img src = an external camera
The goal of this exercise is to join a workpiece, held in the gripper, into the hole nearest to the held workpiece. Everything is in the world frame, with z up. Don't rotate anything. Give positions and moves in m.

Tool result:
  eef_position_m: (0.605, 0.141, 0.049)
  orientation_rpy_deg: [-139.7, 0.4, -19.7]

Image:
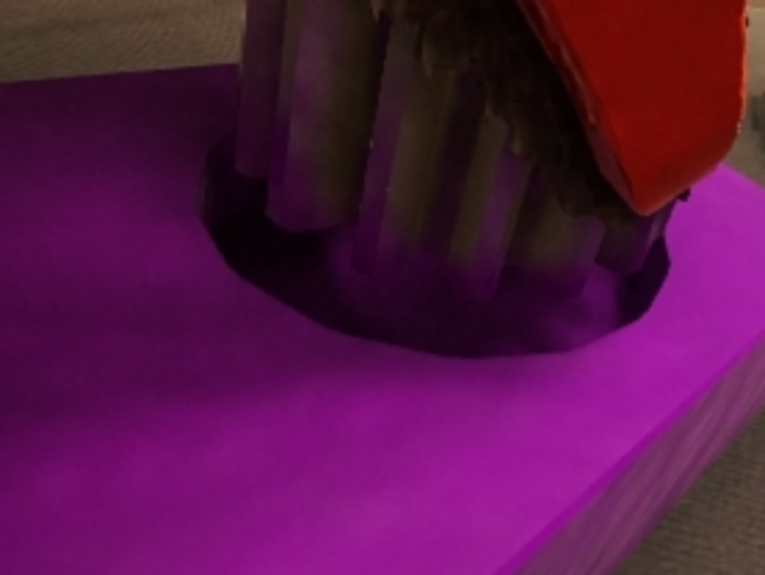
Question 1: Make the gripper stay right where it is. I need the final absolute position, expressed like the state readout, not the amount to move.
(0.605, 0.141, 0.049)
